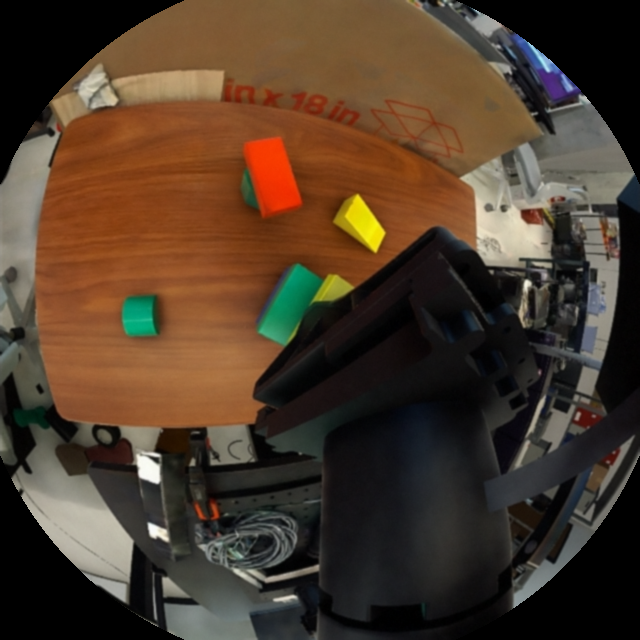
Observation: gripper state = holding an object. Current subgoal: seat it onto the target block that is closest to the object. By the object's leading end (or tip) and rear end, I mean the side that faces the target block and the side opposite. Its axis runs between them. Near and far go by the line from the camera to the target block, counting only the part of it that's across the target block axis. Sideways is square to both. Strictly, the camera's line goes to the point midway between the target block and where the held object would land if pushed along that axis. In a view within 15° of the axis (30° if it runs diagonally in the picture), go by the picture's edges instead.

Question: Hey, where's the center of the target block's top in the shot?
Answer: [292, 306]

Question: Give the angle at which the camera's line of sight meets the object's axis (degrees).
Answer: 24

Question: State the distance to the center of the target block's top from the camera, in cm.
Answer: 18.2 cm

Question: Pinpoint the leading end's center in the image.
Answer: [322, 318]

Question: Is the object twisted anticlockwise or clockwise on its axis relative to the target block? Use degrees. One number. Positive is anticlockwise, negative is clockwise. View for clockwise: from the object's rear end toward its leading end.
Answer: -1

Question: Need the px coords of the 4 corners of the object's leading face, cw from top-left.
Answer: [328, 273], [357, 294], [316, 360], [285, 344]

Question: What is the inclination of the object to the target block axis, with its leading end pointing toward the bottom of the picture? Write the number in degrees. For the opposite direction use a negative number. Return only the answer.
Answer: -3

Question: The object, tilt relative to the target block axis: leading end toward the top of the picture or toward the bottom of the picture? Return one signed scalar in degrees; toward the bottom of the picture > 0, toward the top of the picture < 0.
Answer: -3

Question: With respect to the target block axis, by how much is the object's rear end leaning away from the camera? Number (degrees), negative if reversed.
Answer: -1

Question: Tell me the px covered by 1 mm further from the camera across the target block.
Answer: 1.3

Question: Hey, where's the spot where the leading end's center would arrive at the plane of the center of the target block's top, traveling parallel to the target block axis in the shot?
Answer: [316, 316]

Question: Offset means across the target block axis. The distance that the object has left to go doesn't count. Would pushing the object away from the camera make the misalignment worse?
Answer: Yes
